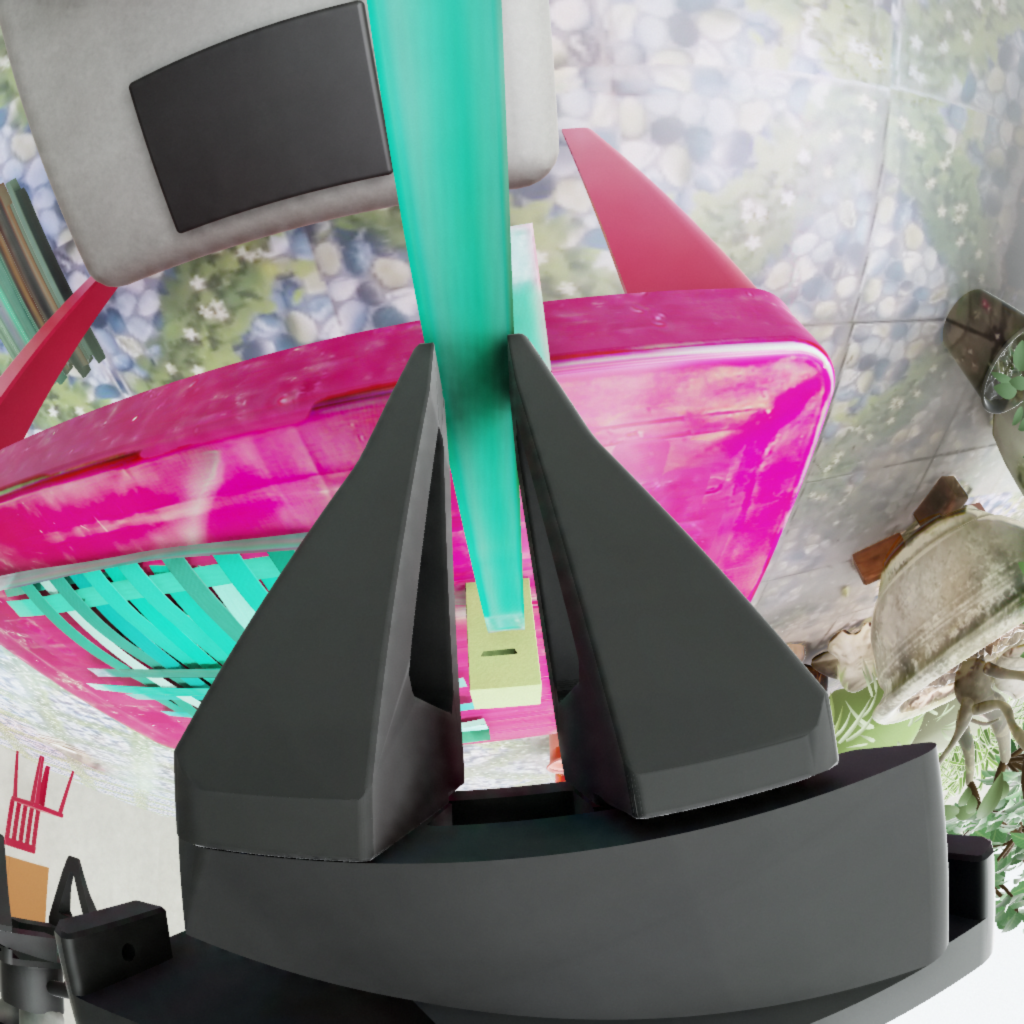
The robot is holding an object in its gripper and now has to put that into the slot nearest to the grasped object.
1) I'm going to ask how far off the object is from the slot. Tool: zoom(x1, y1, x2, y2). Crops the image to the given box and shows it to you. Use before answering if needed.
zoom(410, 540, 600, 730)
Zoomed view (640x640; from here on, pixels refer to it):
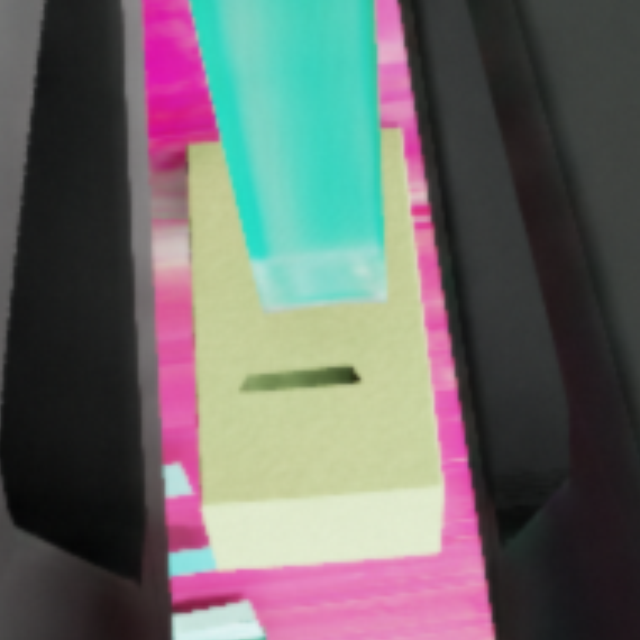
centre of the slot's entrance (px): [299, 378]
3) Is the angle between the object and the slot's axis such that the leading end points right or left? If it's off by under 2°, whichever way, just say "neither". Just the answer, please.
neither
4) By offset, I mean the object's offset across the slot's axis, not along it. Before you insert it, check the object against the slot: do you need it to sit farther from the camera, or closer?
Farther
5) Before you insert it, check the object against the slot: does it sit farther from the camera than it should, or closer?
Closer
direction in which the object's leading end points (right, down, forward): [0.03, 0.52, 0.85]
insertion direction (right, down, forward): [0.03, 0.65, 0.76]
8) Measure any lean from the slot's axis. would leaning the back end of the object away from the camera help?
yes
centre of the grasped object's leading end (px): [325, 306]
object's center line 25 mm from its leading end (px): [316, 235]
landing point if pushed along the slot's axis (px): [333, 415]
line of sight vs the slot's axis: 25°
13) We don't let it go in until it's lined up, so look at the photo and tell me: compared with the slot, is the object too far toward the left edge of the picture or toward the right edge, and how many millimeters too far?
Toward the right edge, 4.3 mm
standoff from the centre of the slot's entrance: 33.2 mm
